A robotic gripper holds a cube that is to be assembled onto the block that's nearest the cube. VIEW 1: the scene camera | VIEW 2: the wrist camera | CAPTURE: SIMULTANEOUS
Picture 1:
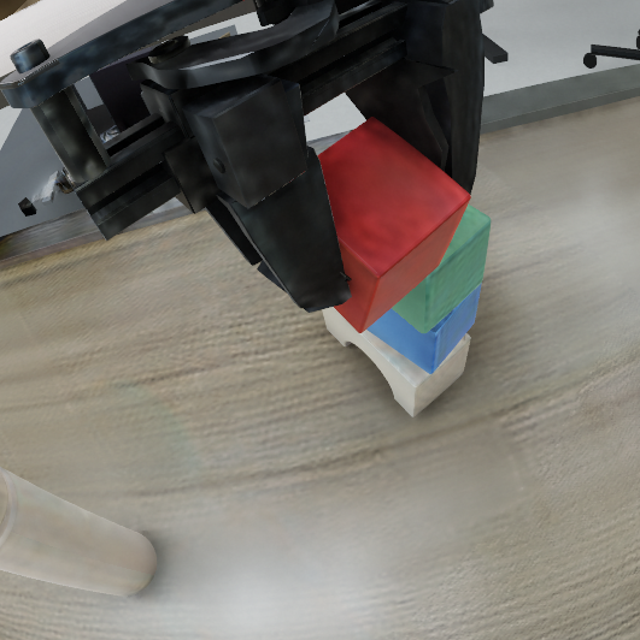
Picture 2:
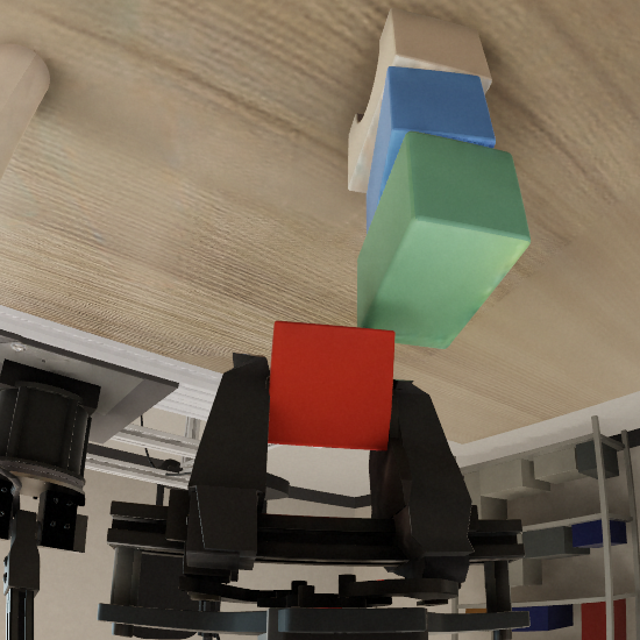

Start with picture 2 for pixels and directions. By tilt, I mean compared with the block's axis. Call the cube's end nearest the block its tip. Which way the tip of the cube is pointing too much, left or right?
It points too much to the right.
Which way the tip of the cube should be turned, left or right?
It should be turned to the left.
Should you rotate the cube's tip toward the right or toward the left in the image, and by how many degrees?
Toward the left, 3°
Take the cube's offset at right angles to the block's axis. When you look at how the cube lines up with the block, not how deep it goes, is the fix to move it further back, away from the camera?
No
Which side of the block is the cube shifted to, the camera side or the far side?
The far side, 9 mm.
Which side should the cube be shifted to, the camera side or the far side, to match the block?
The camera side, 9 mm.
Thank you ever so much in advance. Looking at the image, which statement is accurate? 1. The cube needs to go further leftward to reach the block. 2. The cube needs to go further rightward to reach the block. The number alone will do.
2
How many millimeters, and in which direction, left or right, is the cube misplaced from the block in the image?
28 mm, left
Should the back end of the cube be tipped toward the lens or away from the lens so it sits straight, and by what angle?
Toward the lens, 16°
